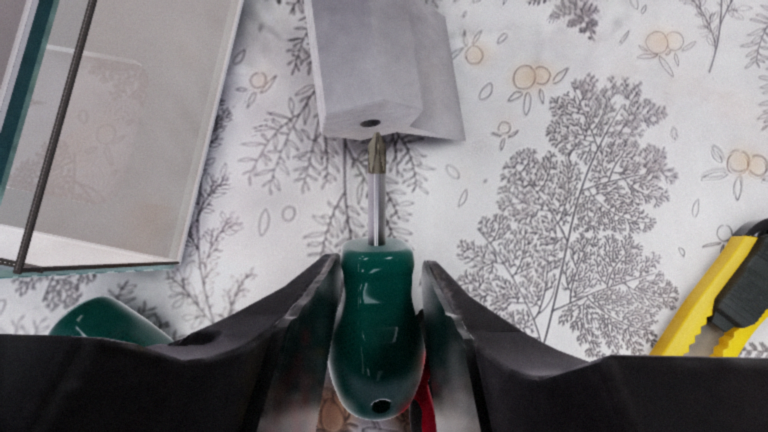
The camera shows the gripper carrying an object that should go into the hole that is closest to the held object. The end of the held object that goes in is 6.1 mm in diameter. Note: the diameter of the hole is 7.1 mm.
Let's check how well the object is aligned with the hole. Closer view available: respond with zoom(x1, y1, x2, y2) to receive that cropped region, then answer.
zoom(330, 90, 480, 240)
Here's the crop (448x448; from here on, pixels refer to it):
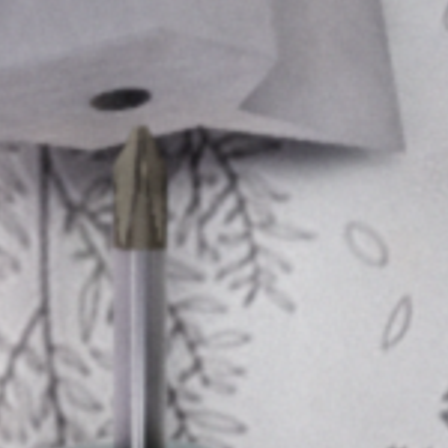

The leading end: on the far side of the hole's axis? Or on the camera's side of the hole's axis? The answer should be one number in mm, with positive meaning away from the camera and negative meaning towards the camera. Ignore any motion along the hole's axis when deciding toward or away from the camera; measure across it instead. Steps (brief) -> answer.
Leading end at [140, 126], hole at [120, 99]
Gap along the axis ≈ 4.4 mm
Pushed straight in, it lands at [135, 87]
Its miss has a component of 10.1 px towards the camera
Scale that way ≈ 3.08 px/mm
Offset = 10.1 / 3.08 = 3.3 mm
Answer: -3.3

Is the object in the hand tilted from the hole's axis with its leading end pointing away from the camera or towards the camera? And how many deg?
towards, 16°

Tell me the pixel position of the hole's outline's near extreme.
[118, 89]

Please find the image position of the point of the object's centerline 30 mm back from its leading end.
[139, 395]

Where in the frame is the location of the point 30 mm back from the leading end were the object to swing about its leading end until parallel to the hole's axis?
[179, 396]
